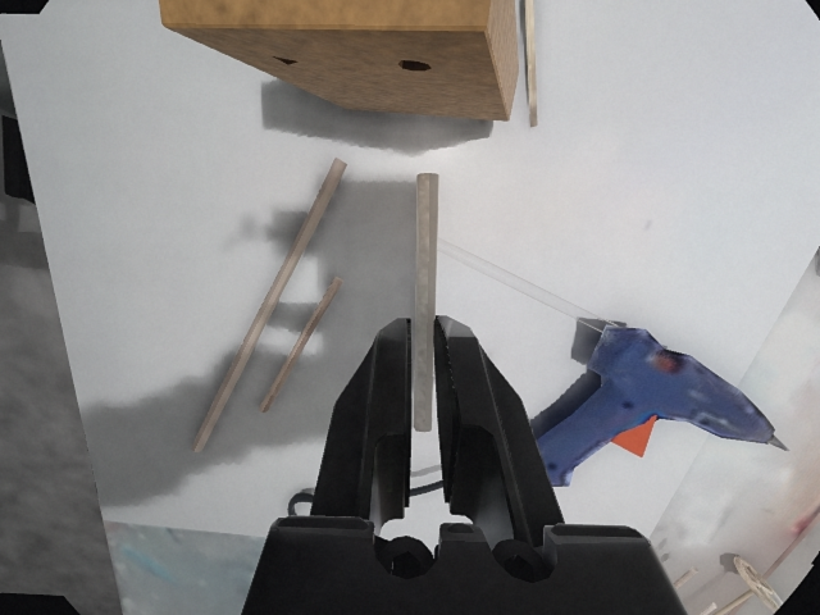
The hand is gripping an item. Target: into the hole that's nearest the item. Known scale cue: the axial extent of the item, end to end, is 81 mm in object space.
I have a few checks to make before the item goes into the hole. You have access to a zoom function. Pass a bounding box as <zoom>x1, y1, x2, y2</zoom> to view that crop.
<zoom>270, 40, 610, 380</zoom>
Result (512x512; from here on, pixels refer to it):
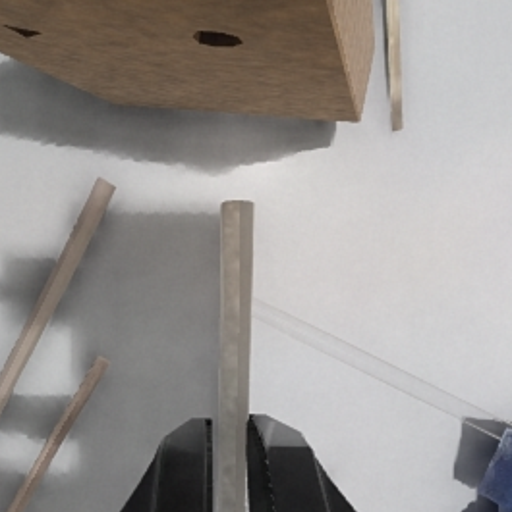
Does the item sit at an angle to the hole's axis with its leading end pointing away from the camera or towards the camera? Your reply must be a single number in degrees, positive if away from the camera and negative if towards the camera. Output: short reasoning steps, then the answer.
If it were straight, the item would be seen about 90° from end-on
It's seen about 79° from end-on
Its rear end leans 90 - 79 = 11° towards the camera, so its leading end points away from the camera
So: 11
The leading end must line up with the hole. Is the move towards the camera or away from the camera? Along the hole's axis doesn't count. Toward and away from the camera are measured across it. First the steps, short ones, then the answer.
Leading end at (237, 203), hole at (217, 39)
Gap along the axis ≈ 23.9 mm
Pushed straight in, it lands at (255, 61)
Its miss has a component of 16.5 px away from the camera
Scale that way ≈ 1.66 px/mm
Offset = 16.5 / 1.66 = 9.9 mm
So: towards
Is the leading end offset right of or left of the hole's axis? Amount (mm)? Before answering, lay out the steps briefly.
Leading end at (237, 203), hole at (217, 39)
Gap along the axis ≈ 23.9 mm
Pushed straight in, it lands at (255, 61)
Its miss has a component of 40.8 px right
Scale that way ≈ 5.9 px/mm
Offset = 40.8 / 5.9 = 6.9 mm
So: right, 6.9 mm
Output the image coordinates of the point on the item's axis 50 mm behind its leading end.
(232, 450)
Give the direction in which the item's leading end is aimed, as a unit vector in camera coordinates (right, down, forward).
[0.01, -0.98, -0.18]
